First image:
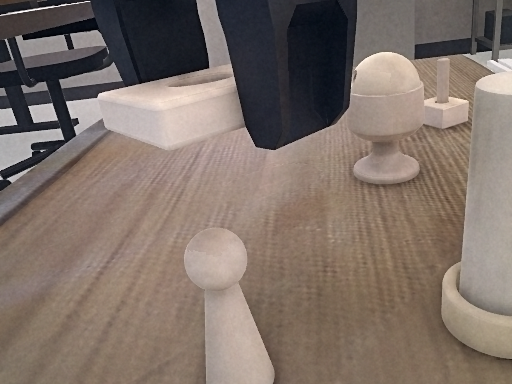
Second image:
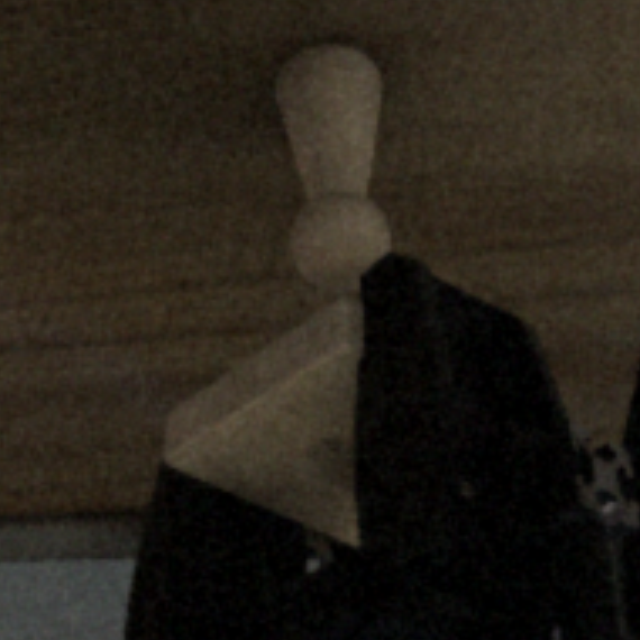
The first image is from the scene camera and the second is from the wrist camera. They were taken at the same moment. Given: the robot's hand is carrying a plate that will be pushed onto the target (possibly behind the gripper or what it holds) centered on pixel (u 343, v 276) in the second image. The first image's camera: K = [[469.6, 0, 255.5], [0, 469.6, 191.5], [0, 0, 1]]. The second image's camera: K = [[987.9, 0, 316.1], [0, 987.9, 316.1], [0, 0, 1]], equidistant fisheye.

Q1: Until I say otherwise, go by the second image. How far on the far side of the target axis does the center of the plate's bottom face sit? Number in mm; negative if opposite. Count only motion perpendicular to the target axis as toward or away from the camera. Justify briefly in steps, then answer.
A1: The second image: leading end at x=356, y=412, target at x=343, y=276
The first image: leading end at x=209, y=117, target at x=210, y=232
Let g be the gap along the axis, d the offset away from the second image's camera, and s the offset to the right in the second image
s ≈ 0.5 mm
In the second image it looks 22.3 mm out along the axis: 0.73 g + 0.68 d = 22.3
In the first image it looks 6.1 mm across the axis (right is positive): -0.95 d - 0.32 s = 6.1
Solving: g = 36.7 mm, d = -6.6 mm
Answer: -6.6
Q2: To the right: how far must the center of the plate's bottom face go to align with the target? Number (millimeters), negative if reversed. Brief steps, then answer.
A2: Leading end at x=356, y=412, target at x=343, y=276
Gap along the axis ≈ 36.4 mm
Pushed straight on, it lands at x=344, y=252
Its miss has a component of 2.9 px to the right
Scale that way ≈ 5.28 px/mm
Offset = 2.9 / 5.28 = 0.5 mm
Answer: -0.5
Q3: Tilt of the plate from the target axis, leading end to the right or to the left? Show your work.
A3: Leading end at x=356, y=412
10 mm back along its center line: x=356, y=465
If it were straight, that would be at x=359, y=464
The difference has a component of 3.8 px to the left
At about 6.35 px/mm, that's 3.8 / 6.35 = 0.6 mm
Its back end leans asin(0.6 / 10) = 3° that way, so its leading end points to the right
Answer: Right
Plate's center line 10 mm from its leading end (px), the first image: x=202, y=80
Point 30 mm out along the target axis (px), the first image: x=191, y=141
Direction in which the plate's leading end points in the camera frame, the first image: [0.15, 0.92, 0.36]
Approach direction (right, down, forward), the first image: [0.14, 0.90, 0.42]
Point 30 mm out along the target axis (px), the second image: x=352, y=404
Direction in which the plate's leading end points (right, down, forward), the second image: [0.02, -0.77, 0.63]
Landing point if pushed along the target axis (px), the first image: x=230, y=232
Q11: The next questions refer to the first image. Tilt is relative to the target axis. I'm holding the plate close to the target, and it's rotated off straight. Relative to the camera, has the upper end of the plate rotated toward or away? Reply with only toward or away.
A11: away
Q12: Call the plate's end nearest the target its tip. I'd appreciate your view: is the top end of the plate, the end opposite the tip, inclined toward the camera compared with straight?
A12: No
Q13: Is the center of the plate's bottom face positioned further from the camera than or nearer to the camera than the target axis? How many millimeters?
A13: 2.5 mm nearer
